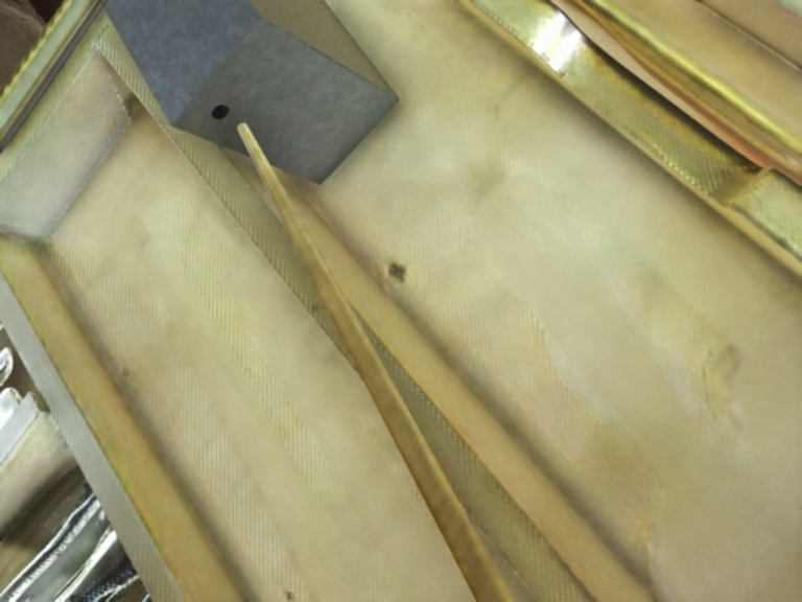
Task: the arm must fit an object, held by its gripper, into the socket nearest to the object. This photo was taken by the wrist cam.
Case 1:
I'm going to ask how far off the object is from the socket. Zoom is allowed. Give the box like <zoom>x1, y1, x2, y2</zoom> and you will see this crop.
<zoom>180, 50, 330, 200</zoom>
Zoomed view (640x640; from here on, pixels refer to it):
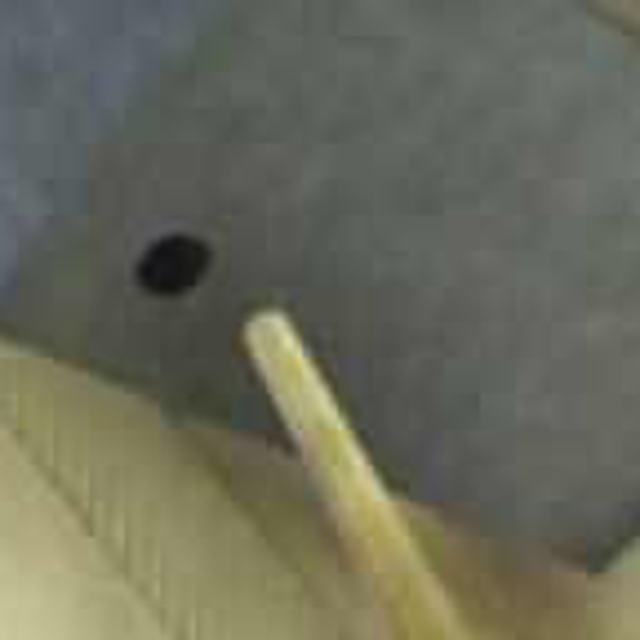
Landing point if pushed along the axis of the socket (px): (204, 229)
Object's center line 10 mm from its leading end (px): (321, 433)
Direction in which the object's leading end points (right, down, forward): [-0.45, -0.77, 0.45]
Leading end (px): (265, 327)
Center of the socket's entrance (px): (172, 265)
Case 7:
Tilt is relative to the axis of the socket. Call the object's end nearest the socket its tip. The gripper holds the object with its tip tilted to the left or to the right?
The tip is tilted to the right.
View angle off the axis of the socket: 47°
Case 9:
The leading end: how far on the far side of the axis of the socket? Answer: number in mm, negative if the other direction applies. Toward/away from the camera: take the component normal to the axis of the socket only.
-1.4
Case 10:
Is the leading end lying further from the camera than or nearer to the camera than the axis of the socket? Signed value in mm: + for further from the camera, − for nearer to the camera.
-1.4
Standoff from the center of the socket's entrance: 10.1 mm
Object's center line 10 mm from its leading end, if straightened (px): (328, 429)
